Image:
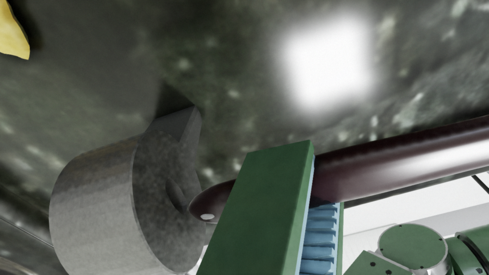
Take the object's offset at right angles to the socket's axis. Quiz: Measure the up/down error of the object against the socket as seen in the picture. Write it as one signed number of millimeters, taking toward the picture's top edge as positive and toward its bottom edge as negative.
-8.3 mm

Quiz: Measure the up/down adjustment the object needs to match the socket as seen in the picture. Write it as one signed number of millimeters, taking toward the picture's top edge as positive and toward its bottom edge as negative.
+8.3 mm

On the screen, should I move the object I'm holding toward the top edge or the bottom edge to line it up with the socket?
top

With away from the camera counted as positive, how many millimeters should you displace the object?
-2.8 mm

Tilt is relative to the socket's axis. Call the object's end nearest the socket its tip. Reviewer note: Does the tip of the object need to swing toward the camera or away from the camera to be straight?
The tip needs to swing 19.7° toward the camera.

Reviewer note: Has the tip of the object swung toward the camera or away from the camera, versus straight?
The tip has swung 19.7° away from the camera.
